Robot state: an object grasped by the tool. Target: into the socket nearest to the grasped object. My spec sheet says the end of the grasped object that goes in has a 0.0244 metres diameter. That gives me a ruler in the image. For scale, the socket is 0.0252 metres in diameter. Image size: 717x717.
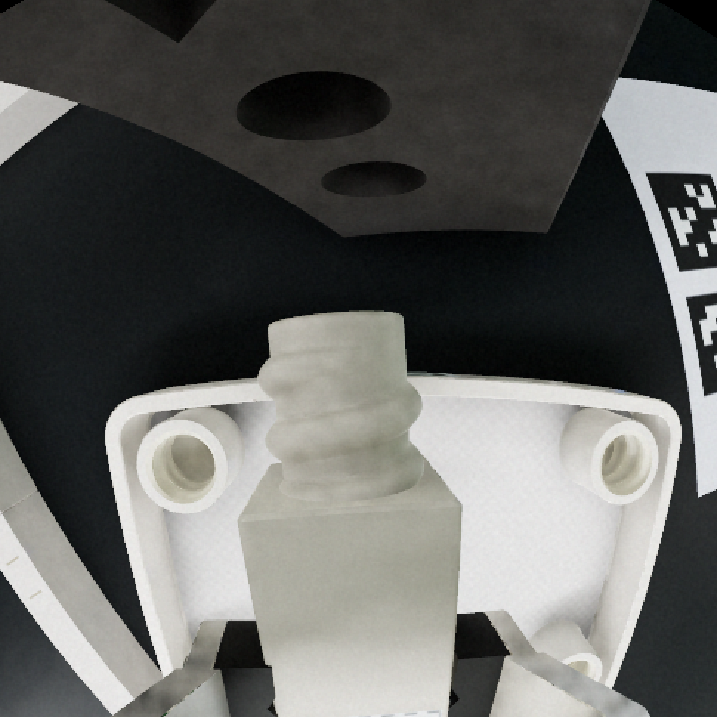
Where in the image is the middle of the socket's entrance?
(313, 110)

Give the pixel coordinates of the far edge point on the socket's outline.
(316, 140)

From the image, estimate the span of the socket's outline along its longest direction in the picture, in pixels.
155 px

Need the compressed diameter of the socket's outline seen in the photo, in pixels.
69 px

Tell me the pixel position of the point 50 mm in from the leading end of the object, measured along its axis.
(356, 610)

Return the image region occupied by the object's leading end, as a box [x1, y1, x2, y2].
[267, 310, 402, 326]

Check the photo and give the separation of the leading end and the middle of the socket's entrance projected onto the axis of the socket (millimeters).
39.7 mm

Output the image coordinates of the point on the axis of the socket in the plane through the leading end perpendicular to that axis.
(326, 321)

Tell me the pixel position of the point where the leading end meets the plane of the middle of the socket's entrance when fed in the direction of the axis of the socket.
(321, 95)

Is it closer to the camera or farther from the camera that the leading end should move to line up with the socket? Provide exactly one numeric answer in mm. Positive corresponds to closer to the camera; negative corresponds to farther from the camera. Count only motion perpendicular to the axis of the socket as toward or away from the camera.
-5.1

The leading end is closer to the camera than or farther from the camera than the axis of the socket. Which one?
Closer

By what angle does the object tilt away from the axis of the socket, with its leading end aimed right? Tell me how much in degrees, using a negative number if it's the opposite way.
-1

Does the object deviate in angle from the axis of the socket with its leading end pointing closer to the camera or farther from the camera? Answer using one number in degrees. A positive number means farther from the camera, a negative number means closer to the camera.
0

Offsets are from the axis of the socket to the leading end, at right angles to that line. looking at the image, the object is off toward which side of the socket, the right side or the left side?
the right side

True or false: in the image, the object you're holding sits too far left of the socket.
False
